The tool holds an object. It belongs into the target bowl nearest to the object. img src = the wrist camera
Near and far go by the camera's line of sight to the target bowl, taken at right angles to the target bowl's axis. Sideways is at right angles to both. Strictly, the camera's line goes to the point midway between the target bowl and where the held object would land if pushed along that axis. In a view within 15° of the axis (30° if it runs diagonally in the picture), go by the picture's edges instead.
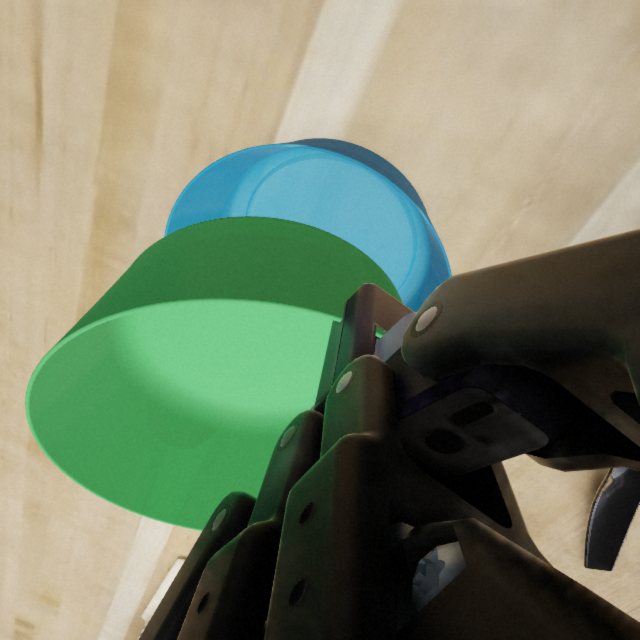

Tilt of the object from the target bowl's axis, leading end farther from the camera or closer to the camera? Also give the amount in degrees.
closer, 4.2°

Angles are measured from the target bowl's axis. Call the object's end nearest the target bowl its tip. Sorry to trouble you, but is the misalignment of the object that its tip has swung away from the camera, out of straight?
No

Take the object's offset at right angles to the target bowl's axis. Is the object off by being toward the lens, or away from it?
Toward the lens, 4.5 mm.

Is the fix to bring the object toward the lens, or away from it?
Away from the lens, 4.5 mm.

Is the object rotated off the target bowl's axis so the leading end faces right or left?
left

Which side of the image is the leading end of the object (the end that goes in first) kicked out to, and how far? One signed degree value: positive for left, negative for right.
16.3°
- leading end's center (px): (264, 329)
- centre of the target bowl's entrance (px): (301, 292)
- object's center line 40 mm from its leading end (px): (252, 428)
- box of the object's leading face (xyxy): [121, 213, 403, 408]
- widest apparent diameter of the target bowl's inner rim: 293 px
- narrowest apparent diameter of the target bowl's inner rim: 239 px
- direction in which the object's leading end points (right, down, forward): [0.02, -0.72, 0.69]
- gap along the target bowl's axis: 35.1 mm
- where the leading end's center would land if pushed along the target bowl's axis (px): (293, 278)
